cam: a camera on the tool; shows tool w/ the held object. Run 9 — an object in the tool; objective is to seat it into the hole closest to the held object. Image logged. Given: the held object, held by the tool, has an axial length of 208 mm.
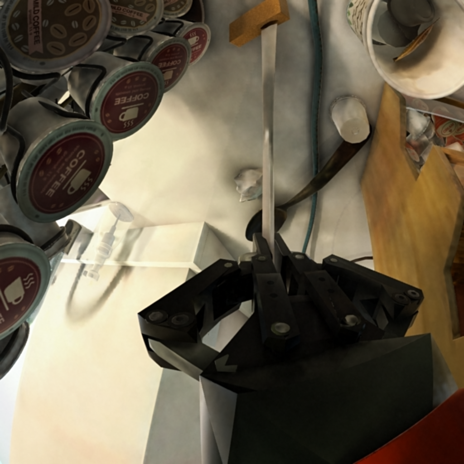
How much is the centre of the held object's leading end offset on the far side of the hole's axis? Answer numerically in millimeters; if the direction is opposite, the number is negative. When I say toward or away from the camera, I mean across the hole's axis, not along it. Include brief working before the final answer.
Leading end at (268, 26), hole at (268, 24)
Gap along the axis ≈ 1.4 mm
Pushed straight in, it lands at (268, 25)
Its miss has a component of 1.3 px away from the camera
Scale that way ≈ 0.79 px/mm
Offset = 1.3 / 0.79 = 1.6 mm
Answer: 1.6
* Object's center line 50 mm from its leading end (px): (271, 74)
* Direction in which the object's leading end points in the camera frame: [0.01, -1.00, -0.09]
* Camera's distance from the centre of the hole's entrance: 21.5 cm
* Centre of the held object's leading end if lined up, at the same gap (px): (268, 25)
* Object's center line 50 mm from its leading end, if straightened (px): (272, 74)
